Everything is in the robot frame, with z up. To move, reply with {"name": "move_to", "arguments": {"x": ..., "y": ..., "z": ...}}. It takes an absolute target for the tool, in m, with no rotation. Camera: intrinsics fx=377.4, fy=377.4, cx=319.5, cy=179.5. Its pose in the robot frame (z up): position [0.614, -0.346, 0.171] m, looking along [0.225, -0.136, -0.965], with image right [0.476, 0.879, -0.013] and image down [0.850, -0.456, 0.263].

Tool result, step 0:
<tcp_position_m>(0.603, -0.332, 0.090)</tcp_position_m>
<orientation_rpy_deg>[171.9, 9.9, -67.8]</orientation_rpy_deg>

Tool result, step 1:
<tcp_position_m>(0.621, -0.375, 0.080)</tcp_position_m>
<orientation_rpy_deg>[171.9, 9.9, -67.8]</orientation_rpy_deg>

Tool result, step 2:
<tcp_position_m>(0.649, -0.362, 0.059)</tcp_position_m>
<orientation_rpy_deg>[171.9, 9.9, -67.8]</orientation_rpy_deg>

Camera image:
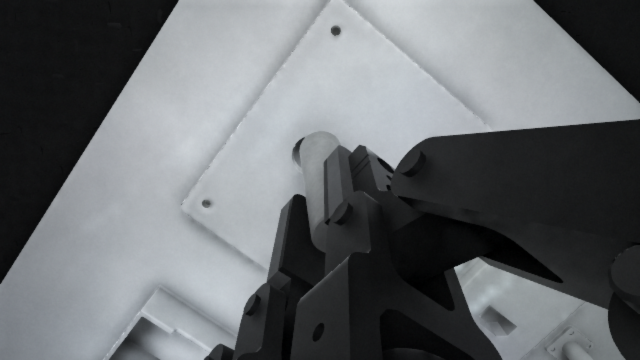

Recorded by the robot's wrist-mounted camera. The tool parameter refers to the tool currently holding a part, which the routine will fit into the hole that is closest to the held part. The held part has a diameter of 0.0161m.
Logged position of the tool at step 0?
(0.603, -0.332, 0.090)
